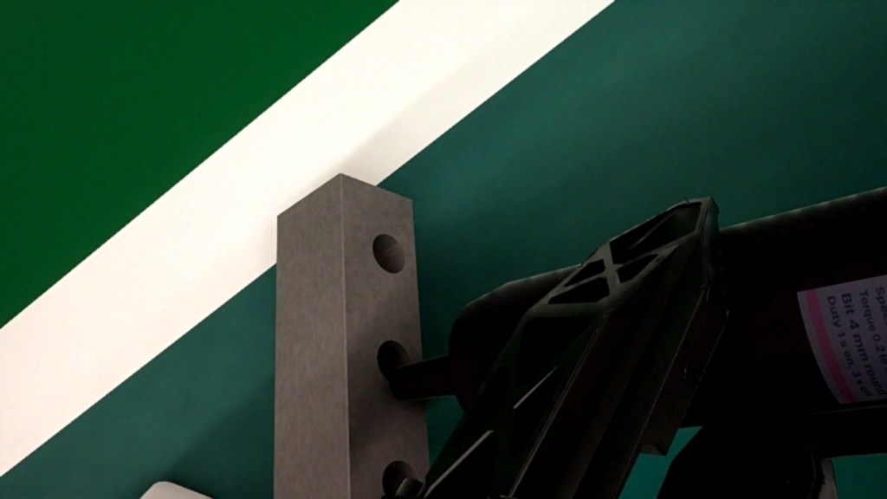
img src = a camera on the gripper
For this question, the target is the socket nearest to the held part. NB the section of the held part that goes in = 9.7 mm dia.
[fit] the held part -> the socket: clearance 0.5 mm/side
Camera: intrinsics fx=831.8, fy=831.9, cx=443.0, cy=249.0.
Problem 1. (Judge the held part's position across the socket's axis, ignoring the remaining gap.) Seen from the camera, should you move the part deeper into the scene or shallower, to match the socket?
Deeper

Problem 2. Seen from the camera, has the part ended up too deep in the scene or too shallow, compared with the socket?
Too shallow

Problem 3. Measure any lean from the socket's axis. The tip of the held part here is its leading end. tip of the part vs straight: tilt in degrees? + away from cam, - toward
-3°

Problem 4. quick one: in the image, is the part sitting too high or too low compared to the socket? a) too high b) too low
b

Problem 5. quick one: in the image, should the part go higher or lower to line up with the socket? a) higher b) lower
a

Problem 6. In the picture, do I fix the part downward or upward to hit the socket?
Fix it upward in the picture.

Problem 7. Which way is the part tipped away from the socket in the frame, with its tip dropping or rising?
rising

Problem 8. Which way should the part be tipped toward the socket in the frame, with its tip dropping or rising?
dropping
